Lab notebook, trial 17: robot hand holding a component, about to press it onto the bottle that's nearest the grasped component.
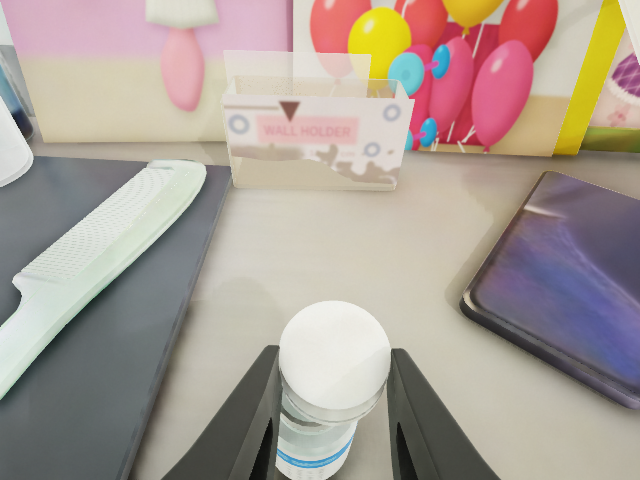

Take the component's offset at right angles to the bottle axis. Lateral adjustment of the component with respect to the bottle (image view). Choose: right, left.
Left

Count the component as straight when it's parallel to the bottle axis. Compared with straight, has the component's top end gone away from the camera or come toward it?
Toward

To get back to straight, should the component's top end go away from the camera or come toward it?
Away

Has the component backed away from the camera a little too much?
Yes
